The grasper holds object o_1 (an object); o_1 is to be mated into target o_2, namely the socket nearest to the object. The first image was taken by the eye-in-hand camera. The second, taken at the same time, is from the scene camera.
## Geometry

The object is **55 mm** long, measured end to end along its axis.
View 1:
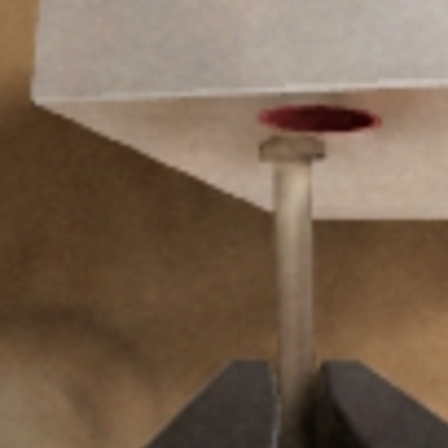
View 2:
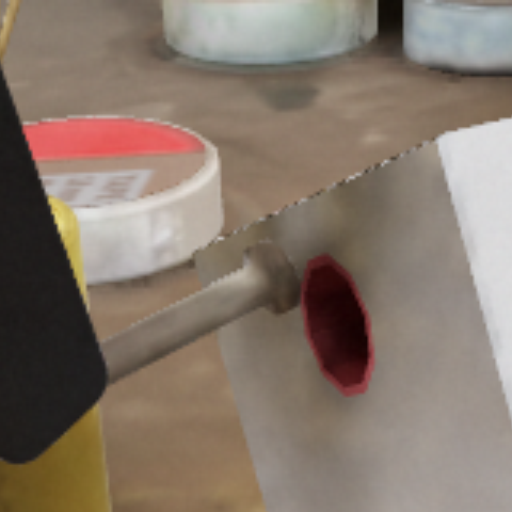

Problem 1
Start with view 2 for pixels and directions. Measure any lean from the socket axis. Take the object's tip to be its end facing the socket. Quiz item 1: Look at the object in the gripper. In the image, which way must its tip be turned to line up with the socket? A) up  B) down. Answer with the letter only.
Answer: B
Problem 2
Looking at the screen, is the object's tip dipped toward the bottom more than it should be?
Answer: No
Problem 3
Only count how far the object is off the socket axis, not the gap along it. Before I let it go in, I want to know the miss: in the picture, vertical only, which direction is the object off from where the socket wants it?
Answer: Up
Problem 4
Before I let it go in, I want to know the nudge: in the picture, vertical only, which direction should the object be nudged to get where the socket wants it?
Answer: Down
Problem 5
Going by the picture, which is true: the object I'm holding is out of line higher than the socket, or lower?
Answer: higher
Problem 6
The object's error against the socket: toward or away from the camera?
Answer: Away
